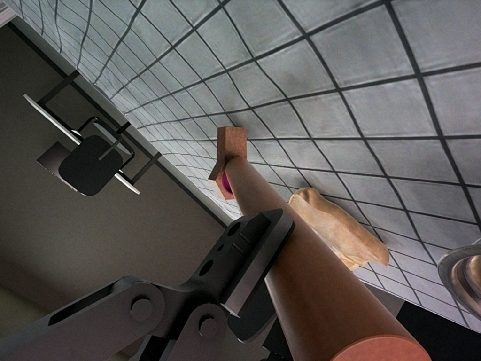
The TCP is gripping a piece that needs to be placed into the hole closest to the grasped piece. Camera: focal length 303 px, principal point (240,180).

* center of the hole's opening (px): (236,179)
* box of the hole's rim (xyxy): [223, 165, 248, 193]
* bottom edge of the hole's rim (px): (234,193)
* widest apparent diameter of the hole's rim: 29 px
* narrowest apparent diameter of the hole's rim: 25 px
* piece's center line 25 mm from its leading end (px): (241,175)
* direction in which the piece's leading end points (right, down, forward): [-0.12, -0.21, 0.97]
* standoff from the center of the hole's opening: 7 mm
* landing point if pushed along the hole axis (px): (235,170)

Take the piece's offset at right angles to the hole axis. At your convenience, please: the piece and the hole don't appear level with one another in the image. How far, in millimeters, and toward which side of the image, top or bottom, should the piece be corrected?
Toward the bottom, 9 mm

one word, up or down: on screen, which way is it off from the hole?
up

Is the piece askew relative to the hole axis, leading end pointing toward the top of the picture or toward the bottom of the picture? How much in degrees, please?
11° up

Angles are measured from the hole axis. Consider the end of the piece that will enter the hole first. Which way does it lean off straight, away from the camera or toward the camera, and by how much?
Away from the camera, 20°

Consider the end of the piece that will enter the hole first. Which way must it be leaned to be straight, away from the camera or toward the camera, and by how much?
Toward the camera, 20°
